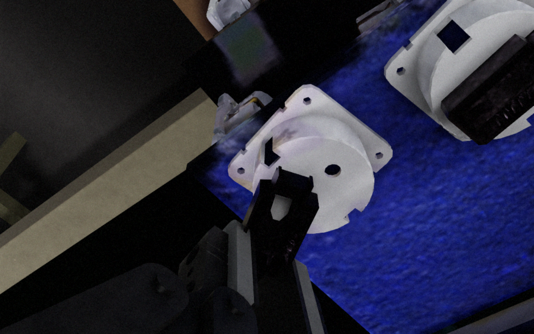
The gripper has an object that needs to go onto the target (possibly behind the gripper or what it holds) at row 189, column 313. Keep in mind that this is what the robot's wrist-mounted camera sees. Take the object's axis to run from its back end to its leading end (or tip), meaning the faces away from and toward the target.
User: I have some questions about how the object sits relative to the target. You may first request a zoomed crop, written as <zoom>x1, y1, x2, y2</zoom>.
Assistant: <zoom>130, 4, 460, 334</zoom>
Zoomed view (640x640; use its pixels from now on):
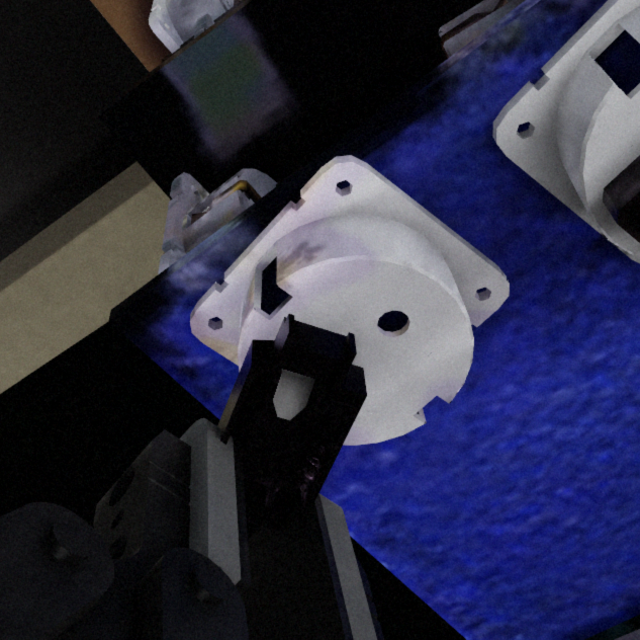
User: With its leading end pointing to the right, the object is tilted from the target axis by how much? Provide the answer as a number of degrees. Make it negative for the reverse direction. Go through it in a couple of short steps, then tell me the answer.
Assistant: Leading end at (281, 413)
10 mm back along its center line: (281, 453)
If it were straight, that would be at (283, 457)
The difference has a component of 1.2 px to the left
At about 6.72 px/mm, that's 1.2 / 6.72 = 0.2 mm
Its back end leans asin(0.2 / 10) = 1° that way, so its leading end points to the right
=> +1
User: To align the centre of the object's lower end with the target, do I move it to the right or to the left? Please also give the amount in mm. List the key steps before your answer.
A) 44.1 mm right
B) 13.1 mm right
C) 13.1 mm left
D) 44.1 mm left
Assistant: Leading end at (281, 413), target at (355, 359)
Gap along the axis ≈ 18.0 mm
Pushed straight on, it lands at (279, 345)
Its miss has a component of 75.1 px to the left
Scale that way ≈ 5.74 px/mm
Offset = 75.1 / 5.74 = 13.1 mm
=> B
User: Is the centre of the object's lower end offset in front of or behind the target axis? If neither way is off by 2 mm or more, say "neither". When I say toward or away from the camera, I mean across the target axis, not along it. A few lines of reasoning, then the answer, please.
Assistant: Leading end at (281, 413), target at (355, 359)
Gap along the axis ≈ 18.0 mm
Pushed straight on, it lands at (279, 345)
Its miss has a component of 20.2 px toward the viewer
Scale that way ≈ 4.6 px/mm
Offset = 20.2 / 4.6 = 4.4 mm
=> in front
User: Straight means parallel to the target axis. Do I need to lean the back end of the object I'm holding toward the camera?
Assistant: No.
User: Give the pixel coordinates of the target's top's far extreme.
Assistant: (361, 447)
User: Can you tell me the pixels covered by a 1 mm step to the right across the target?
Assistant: 5.7
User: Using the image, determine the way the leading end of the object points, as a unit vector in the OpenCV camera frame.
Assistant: [0.01, -0.50, 0.86]
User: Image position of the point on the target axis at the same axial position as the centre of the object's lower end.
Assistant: (366, 427)
